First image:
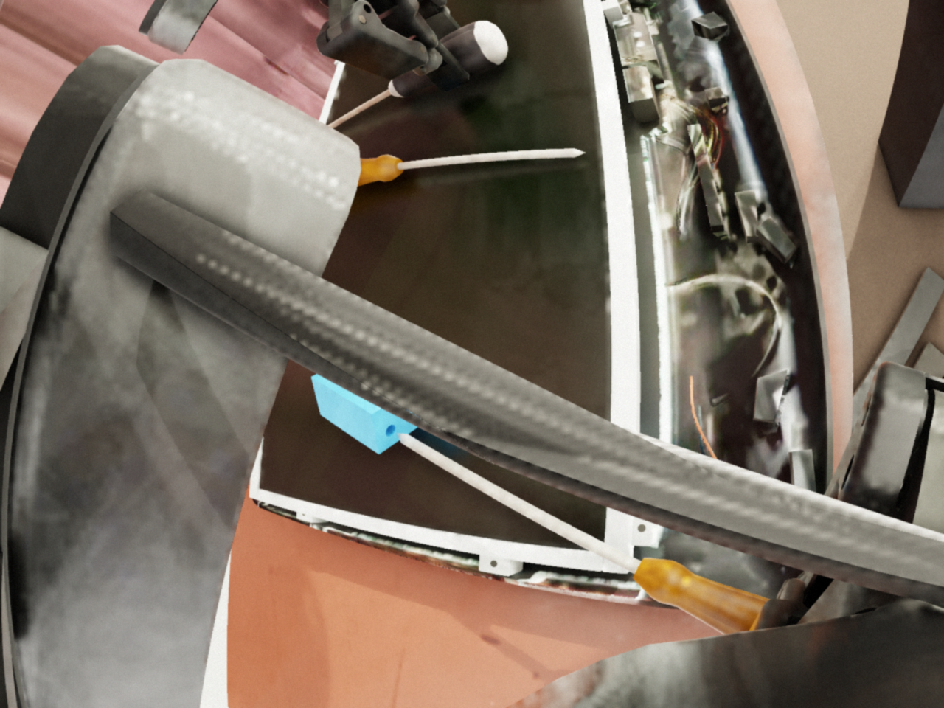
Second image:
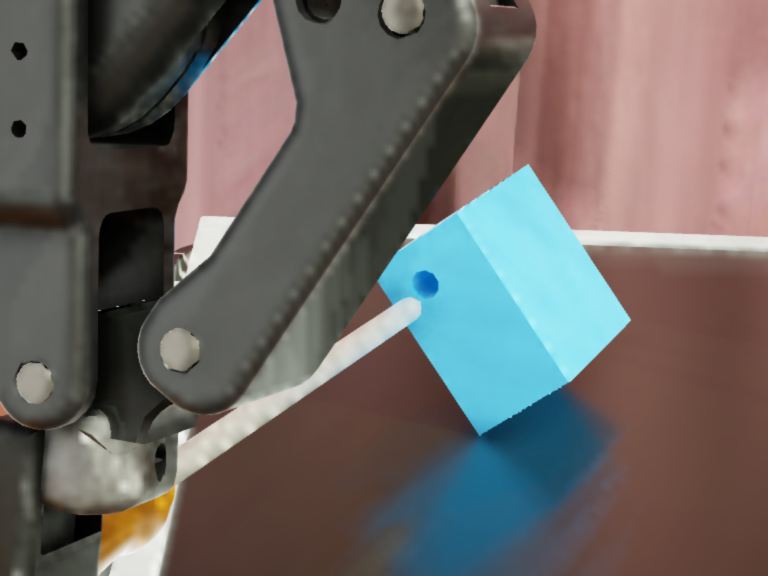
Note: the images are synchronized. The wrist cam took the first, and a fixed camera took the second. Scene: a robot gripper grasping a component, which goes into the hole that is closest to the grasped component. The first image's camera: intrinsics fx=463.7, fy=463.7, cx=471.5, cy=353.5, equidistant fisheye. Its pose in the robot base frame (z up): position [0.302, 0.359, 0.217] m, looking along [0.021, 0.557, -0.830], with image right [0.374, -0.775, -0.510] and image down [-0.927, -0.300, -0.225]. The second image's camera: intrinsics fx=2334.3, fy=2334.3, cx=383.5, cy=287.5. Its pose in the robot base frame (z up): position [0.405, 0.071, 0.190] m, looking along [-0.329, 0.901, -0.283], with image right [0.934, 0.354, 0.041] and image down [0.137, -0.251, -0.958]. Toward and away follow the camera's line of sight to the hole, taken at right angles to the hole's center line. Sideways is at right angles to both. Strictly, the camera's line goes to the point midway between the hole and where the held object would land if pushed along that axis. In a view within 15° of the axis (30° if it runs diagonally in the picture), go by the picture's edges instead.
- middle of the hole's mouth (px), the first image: (390, 430)
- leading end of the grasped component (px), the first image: (395, 432)
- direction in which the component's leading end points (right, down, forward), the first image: [-0.76, -0.30, 0.57]
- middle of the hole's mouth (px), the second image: (424, 284)
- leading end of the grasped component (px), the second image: (420, 301)
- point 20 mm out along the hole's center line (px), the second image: (389, 311)
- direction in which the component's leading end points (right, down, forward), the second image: [0.36, -0.23, 0.90]
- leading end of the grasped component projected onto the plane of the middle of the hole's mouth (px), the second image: (421, 301)
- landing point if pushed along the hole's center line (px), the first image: (395, 432)
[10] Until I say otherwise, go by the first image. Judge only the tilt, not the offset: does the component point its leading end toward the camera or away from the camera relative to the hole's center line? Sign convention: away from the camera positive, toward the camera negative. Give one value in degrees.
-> 1.0
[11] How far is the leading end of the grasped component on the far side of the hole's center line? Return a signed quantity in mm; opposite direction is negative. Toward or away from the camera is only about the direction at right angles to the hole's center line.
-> 3.6
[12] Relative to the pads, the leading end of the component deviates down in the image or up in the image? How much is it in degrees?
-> up, 0.7 degrees
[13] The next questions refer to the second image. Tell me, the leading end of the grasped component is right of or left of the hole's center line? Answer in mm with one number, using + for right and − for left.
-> -0.8
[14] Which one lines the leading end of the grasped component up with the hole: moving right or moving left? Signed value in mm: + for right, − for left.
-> 0.8
